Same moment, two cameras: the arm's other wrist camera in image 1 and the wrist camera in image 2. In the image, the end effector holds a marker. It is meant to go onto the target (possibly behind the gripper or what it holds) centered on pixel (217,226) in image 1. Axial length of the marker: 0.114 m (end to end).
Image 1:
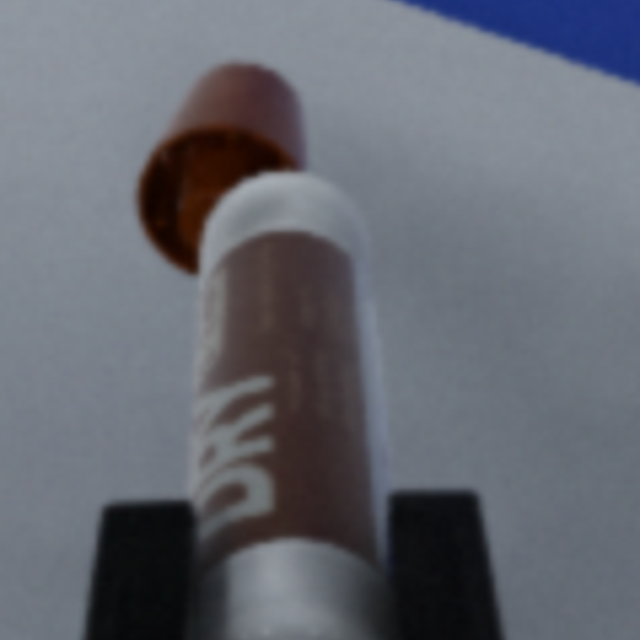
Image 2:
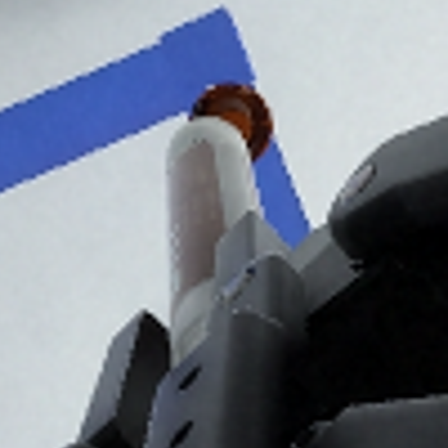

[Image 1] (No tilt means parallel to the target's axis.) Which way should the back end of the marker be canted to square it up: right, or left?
It should be canted left.

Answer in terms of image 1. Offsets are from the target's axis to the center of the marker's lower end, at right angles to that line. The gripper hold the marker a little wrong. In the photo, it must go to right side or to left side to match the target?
Left side

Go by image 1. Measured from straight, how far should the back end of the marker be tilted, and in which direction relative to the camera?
7°, away from the camera
